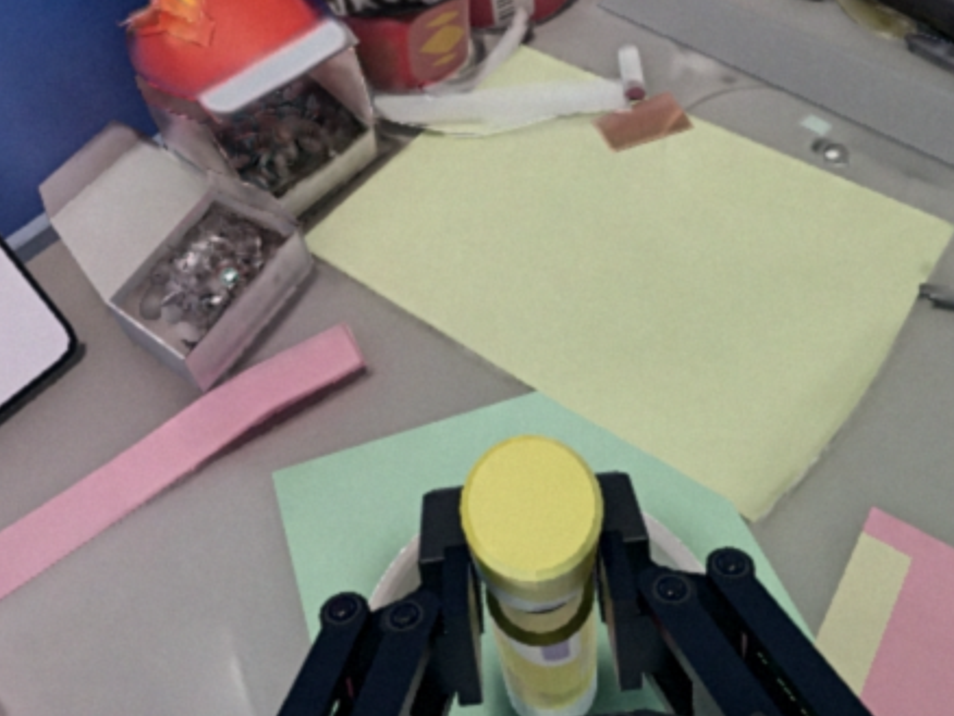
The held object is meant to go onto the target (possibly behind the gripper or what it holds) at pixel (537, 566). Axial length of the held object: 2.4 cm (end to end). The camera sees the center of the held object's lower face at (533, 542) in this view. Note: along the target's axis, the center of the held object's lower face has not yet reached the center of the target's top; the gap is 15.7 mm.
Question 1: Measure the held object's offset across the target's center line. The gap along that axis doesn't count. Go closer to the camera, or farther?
Farther.

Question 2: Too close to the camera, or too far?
Too close.

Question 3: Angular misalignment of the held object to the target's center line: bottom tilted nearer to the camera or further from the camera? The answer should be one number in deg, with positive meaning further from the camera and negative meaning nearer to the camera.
10

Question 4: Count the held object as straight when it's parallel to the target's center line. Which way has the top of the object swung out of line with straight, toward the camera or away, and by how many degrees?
Toward the camera, 10°
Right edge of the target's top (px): (582, 560)
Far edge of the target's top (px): (531, 521)
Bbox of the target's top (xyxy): [492, 522, 581, 613]
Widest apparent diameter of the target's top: 93 px
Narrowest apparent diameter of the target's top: 89 px
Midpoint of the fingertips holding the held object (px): (527, 500)
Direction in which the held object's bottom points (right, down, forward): [0.05, 0.58, 0.81]
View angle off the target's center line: 21°
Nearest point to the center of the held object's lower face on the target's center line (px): (532, 529)
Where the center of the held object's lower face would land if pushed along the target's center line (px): (538, 579)
